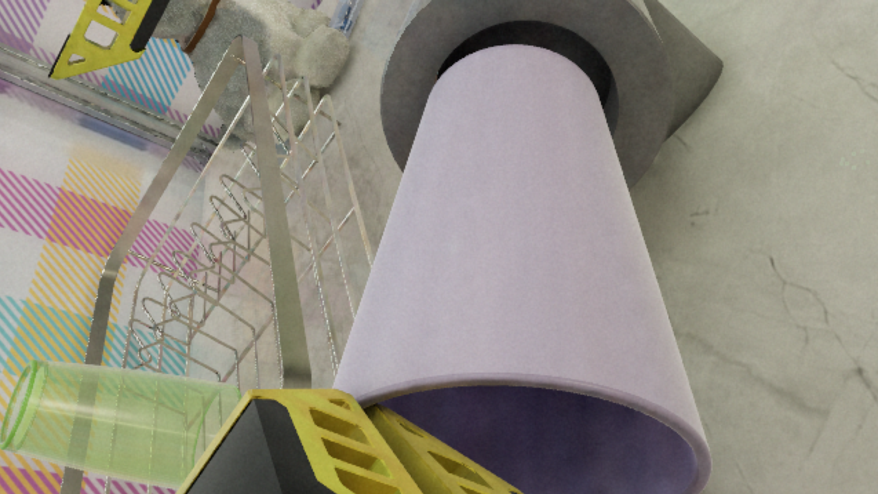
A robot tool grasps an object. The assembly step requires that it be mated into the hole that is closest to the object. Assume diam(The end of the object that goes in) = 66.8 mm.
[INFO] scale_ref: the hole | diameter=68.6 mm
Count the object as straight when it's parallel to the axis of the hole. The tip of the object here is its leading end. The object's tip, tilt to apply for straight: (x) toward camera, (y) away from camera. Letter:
y
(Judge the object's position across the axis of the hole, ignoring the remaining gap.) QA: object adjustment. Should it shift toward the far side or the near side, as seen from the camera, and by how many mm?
Far side, 2.7 mm
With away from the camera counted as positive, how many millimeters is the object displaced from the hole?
-2.7 mm
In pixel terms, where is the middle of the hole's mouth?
[522, 115]
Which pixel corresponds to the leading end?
[512, 118]
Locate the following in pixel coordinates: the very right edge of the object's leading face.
[599, 118]
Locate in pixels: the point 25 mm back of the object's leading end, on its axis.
[511, 166]
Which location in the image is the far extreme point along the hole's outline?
[518, 195]
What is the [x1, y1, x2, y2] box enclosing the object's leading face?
[426, 42, 600, 181]
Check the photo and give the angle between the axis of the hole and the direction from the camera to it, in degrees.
25
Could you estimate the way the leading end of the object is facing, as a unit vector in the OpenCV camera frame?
[0.08, -0.76, 0.65]
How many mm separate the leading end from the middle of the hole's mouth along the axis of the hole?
8.8 mm
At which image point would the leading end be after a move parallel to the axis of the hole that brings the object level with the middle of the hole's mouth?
[512, 108]
